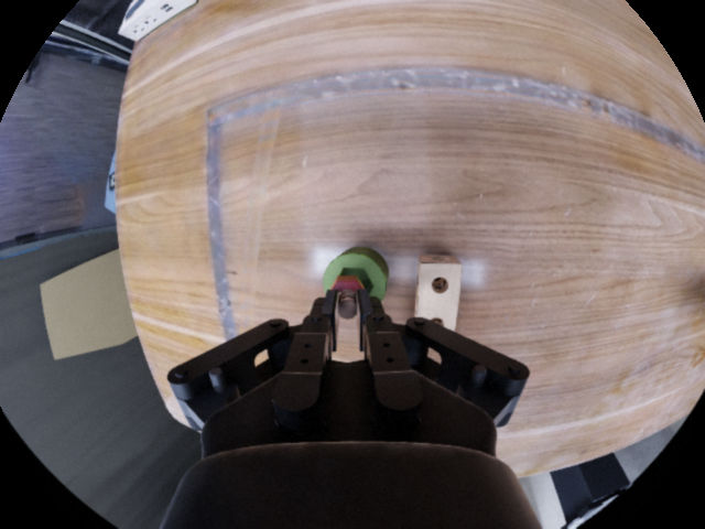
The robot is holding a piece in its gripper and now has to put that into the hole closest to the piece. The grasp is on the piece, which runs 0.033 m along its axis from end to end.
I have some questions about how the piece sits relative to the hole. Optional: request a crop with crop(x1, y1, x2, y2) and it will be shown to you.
crop(290, 220, 410, 340)
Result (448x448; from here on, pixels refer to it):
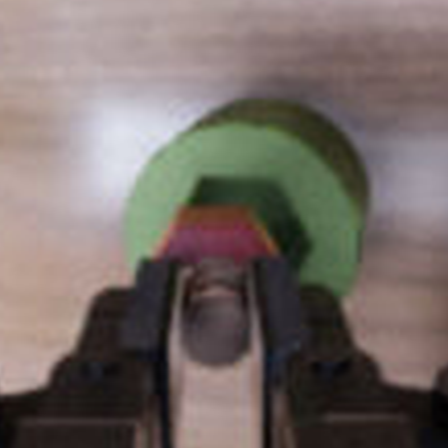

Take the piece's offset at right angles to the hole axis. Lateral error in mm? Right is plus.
-3 mm

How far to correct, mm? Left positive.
-3 mm

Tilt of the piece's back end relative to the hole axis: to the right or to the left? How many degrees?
right, 12.9 degrees

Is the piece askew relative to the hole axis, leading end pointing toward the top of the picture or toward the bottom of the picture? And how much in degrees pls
up, 0.7 degrees

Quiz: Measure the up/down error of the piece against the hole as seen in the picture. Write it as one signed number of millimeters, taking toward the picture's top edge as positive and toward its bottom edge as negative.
-2 mm

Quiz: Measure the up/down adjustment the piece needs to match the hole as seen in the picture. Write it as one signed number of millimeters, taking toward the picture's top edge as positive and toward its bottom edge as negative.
+2 mm
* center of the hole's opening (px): x=238, y=242
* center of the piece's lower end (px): x=215, y=263
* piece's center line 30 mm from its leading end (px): x=215, y=328
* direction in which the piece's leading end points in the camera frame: [-0.02, -0.24, 0.97]
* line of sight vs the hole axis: 21.0 degrees
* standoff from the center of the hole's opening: 6 mm
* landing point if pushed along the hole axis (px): x=222, y=253
